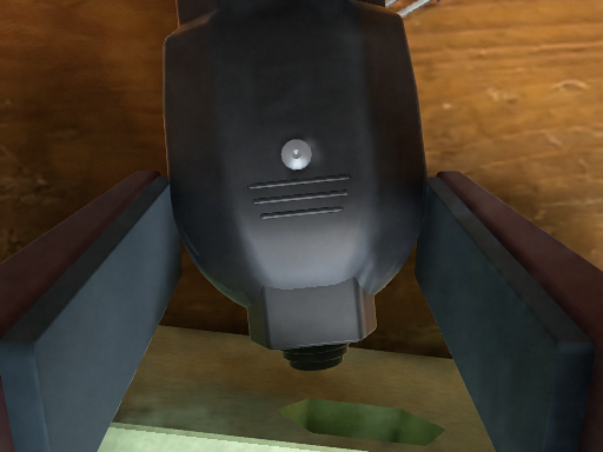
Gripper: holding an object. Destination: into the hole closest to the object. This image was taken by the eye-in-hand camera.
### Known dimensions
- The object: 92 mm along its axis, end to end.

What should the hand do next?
Swing the object's back end 12° to the right and 7° further from the camera, pivoting on its leading end. Move the object 8 mm to the right and 10 mm nearer to the camera. Then guide it straight in.
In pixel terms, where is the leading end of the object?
[316, 363]
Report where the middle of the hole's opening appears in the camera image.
[361, 419]
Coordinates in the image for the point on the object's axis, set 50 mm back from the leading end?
[288, 80]
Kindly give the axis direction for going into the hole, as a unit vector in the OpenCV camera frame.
[-0.12, 0.99, -0.05]
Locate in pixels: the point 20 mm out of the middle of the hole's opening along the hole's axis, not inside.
[375, 293]
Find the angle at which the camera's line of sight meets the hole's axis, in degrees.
75°
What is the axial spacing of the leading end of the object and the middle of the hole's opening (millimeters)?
6 mm
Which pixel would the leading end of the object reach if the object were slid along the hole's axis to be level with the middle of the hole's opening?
[312, 396]
